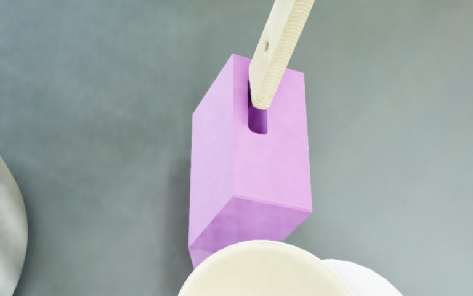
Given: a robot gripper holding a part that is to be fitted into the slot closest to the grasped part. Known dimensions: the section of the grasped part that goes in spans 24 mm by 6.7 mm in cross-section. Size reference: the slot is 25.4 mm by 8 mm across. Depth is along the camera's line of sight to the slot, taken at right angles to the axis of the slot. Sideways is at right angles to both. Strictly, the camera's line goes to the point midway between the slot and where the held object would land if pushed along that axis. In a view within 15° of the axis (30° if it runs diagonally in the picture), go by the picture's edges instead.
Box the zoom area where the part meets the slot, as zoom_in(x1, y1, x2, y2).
zoom_in(200, 0, 390, 190)
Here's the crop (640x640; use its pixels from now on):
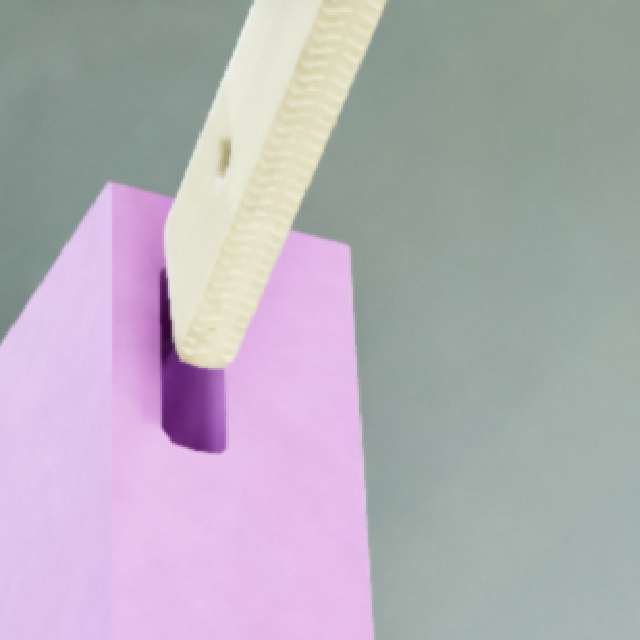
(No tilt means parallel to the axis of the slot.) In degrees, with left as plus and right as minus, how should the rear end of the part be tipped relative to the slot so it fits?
-10°
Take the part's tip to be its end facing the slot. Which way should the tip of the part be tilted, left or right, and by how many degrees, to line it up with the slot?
Left, 10 degrees
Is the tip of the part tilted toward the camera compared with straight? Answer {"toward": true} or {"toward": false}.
{"toward": true}
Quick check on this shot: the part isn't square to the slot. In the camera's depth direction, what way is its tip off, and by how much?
Toward the camera, 7°
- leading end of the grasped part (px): (192,305)
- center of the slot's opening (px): (192,357)
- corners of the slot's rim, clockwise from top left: (159,260), (222,277), (227,458), (161,442)
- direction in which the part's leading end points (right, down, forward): [-0.30, 0.67, 0.68]
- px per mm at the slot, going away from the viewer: 6.5
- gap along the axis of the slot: 8.5 mm
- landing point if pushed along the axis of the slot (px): (161,347)
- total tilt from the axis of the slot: 12 degrees
